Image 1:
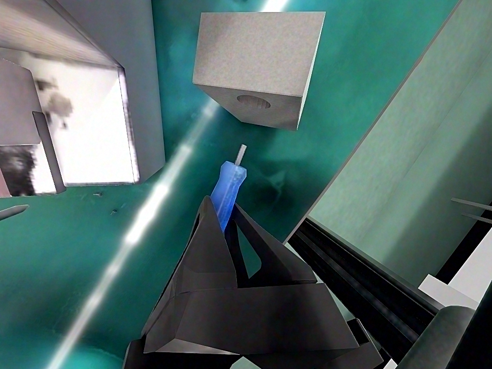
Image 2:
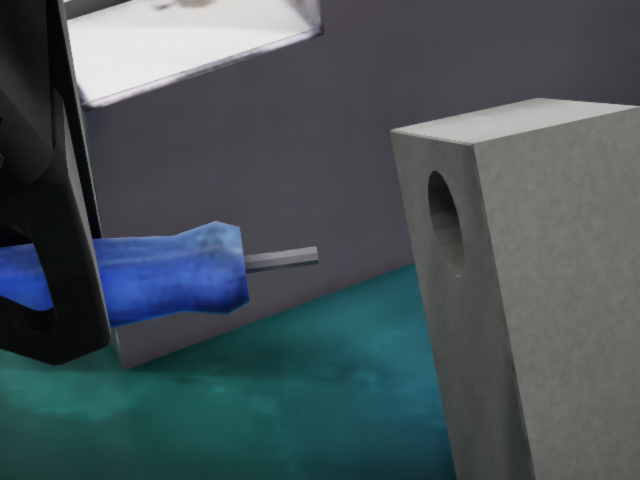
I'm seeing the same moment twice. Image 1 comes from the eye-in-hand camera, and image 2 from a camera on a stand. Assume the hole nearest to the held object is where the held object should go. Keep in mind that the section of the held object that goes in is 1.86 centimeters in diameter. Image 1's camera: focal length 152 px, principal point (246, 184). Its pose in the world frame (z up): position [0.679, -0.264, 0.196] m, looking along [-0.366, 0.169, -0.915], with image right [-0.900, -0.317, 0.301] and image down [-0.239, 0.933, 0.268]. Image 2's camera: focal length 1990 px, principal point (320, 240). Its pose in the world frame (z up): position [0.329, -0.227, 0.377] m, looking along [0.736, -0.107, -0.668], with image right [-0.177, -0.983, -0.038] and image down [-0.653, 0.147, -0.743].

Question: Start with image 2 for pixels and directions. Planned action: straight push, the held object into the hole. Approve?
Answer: No. Swing the held object's back end 5.2° down in the image and 8.6° towards the camera, pivoting on its leading end. Then slide it straight in.
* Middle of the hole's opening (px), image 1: (253, 102)
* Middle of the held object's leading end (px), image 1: (244, 145)
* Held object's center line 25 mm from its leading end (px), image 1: (232, 176)
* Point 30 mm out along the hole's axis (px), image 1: (244, 145)
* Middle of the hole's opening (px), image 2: (445, 223)
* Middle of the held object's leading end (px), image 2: (317, 255)
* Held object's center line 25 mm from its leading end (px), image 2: (203, 270)
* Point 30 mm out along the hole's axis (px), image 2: (315, 253)
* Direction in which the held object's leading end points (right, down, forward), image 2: [0.99, -0.13, 0.04]
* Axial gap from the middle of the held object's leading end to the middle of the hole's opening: 30 mm
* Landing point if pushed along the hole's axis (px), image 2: (445, 225)
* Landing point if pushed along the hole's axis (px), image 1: (253, 102)

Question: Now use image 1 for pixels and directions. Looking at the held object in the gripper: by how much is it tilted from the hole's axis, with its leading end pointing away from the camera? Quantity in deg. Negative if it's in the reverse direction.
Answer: +0.9

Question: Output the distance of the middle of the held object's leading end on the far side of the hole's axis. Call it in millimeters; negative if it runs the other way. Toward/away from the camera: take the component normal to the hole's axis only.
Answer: +1
